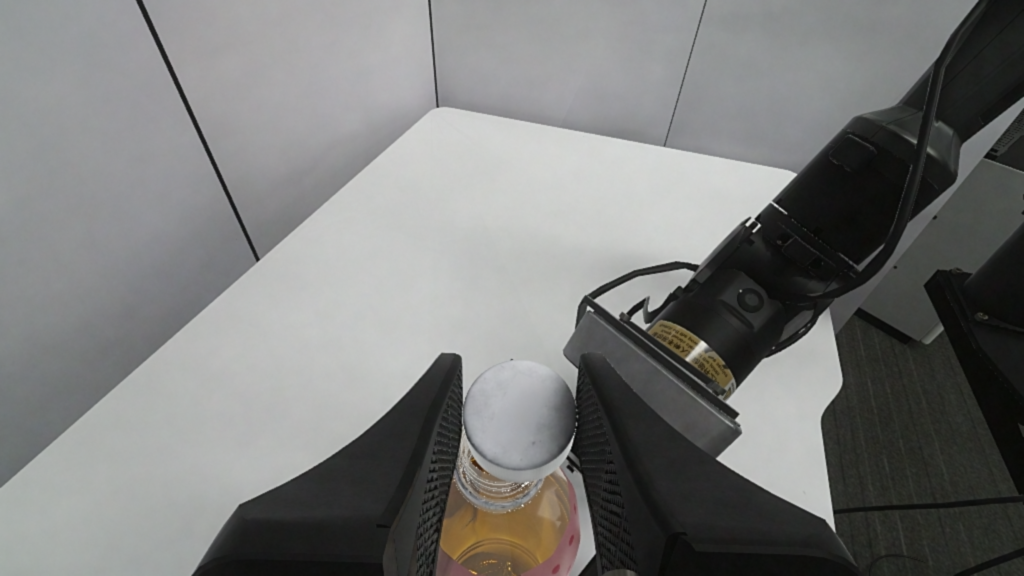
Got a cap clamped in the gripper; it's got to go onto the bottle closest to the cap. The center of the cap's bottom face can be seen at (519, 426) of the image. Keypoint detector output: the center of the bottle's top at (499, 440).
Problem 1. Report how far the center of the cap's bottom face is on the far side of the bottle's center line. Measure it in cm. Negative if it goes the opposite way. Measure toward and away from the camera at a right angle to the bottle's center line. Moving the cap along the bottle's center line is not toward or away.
-0.2
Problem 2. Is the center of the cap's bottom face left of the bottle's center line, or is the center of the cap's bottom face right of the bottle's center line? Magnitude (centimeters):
Right, 0.6 cm
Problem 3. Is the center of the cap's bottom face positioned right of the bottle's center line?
Yes
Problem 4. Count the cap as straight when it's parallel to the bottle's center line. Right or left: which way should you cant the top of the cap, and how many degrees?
Right, 3 degrees
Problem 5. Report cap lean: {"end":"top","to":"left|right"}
{"end":"top","to":"left"}
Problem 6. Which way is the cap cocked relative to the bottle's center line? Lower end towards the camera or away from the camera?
Away
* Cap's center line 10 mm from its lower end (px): (519, 413)
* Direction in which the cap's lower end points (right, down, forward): [0.02, 0.60, 0.80]
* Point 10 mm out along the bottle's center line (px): (500, 423)
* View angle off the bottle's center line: 28°
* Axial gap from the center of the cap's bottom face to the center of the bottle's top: 1.2 cm
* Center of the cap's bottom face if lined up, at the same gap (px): (500, 419)
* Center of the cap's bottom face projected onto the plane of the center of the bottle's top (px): (518, 447)
